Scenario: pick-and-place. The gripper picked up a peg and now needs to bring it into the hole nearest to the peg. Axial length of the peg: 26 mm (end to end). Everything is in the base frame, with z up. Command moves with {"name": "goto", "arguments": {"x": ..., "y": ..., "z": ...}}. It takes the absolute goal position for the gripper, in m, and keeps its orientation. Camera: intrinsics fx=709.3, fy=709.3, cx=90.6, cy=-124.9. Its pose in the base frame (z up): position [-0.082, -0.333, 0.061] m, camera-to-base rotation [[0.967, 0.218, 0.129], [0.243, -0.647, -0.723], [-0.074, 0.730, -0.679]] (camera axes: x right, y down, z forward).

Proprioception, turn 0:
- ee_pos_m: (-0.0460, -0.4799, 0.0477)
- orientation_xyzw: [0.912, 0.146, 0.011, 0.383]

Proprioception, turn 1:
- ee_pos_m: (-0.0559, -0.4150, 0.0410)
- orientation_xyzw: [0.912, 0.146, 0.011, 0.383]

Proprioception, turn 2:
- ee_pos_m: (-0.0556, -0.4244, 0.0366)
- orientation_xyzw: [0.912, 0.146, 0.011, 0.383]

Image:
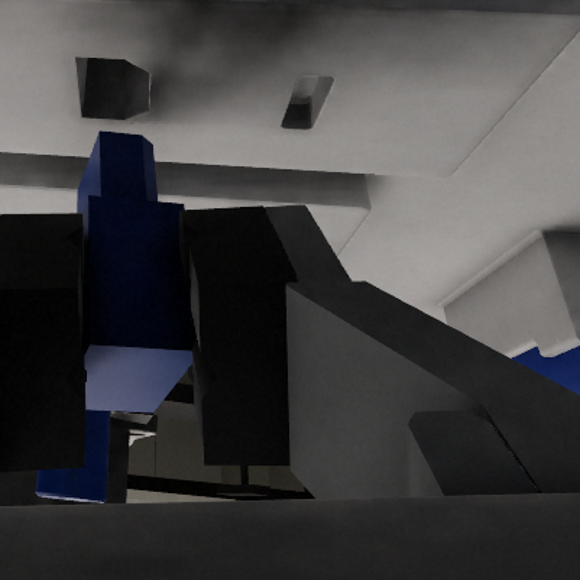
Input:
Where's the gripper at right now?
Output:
(-0.0556, -0.4244, 0.0366)

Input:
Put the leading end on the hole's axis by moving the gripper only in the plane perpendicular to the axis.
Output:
{"name": "goto", "arguments": {"x": -0.0581, "y": -0.4173, "z": 0.0366}}

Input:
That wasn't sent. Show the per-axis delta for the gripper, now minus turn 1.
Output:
(0.0003, -0.0094, -0.0044)

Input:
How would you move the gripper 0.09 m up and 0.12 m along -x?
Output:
{"name": "goto", "arguments": {"x": -0.1756, "y": -0.4244, "z": 0.1266}}
